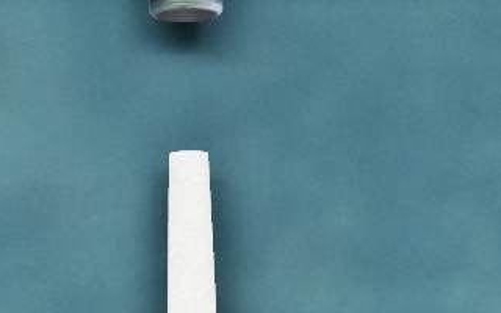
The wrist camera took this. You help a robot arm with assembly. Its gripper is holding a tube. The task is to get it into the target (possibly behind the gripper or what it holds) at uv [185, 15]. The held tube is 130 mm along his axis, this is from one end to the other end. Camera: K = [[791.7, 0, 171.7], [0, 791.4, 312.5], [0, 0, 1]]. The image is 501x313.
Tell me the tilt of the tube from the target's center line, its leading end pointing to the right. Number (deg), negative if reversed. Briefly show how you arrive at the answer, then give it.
Leading end at (188, 153)
20 mm back along its center line: (191, 283)
If it were straight, that would be at (189, 282)
The difference has a component of 1.1 px to the right
At about 6.37 px/mm, that's 1.1 / 6.37 = 0.2 mm
Its rear end leans asin(0.2 / 20) = 1° that way, so its leading end points to the left
Final answer: -1

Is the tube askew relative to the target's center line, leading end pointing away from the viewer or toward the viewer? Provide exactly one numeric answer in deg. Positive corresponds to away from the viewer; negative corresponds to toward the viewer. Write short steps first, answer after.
If it were straight, the tube would be seen about 88° from end-on
It's seen about 81° from end-on
Its rear end leans 88 - 81 = 7° toward the viewer, so its leading end points away from the viewer
Final answer: 7

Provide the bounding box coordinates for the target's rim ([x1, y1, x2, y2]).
[154, 8, 216, 21]

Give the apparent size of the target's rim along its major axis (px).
62

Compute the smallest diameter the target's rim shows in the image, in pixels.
13

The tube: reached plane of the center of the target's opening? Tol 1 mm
No

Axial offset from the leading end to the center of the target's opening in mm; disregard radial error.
20.4 mm

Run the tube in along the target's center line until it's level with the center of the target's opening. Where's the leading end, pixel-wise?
(187, 15)
